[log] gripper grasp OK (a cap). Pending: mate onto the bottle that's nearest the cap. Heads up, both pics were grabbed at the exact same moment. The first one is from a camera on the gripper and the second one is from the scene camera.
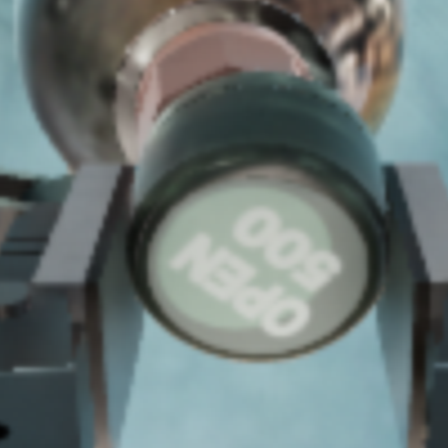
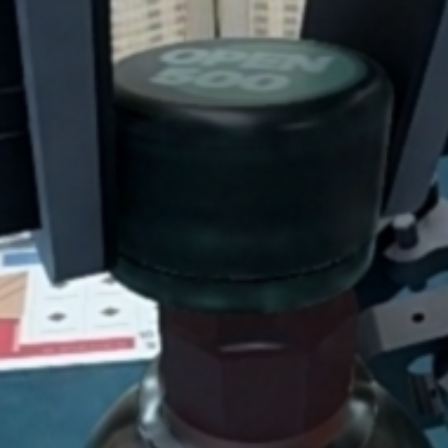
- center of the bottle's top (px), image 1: (236,157)
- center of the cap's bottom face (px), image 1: (259,177)
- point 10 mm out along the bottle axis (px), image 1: (244,189)
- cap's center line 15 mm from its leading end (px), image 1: (259,248)
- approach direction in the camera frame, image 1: [-0.11, -0.34, 0.93]
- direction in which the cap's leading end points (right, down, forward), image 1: [0.00, -0.48, 0.88]
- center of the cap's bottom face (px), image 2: (235,247)
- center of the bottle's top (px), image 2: (253,290)
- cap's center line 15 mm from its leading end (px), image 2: (237,109)
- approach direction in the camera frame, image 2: [0.09, 0.68, 0.73]
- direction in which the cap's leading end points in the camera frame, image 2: [0.04, 0.80, 0.60]
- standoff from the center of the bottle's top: 7.0 mm
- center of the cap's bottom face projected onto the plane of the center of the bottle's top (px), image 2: (236,296)
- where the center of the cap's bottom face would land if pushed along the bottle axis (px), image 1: (254,154)
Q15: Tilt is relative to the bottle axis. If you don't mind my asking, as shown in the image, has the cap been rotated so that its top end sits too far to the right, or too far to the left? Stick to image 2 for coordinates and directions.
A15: Its top end sits 2° too far to the right.
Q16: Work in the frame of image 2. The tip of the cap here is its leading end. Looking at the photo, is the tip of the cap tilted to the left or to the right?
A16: To the left.
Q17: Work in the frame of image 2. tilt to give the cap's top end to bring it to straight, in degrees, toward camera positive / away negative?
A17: +10°
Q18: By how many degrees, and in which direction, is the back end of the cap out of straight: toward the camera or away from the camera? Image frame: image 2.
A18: 10°, away from the camera
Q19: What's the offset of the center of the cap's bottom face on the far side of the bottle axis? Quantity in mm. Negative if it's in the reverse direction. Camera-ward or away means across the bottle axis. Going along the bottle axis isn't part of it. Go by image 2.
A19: -1.0
